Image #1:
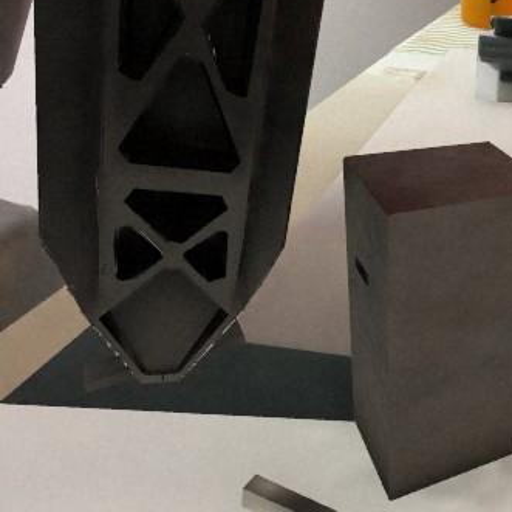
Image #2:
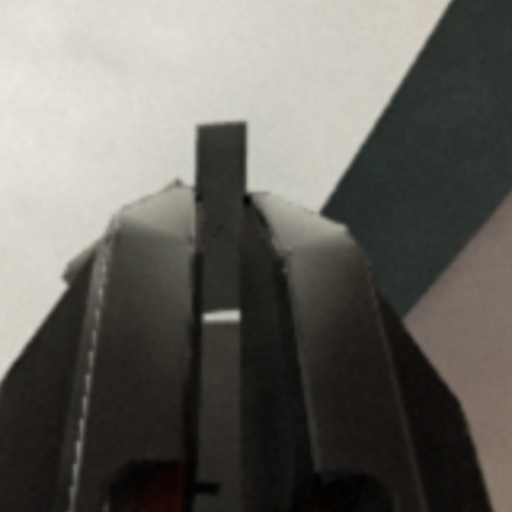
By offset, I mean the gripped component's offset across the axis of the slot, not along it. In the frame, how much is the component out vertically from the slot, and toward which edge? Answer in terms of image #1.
6 mm, toward the bottom edge
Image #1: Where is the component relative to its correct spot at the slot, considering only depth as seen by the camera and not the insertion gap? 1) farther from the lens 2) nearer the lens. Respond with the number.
1
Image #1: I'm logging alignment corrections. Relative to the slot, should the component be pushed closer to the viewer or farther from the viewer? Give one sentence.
It should be pushed closer to the viewer.
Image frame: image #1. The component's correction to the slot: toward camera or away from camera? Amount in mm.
Toward camera, 8 mm.
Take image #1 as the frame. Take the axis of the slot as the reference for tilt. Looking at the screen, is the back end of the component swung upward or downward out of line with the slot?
downward
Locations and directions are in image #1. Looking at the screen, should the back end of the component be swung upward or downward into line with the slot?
upward
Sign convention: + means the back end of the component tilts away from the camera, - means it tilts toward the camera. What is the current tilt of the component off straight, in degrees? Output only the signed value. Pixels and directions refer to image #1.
+2
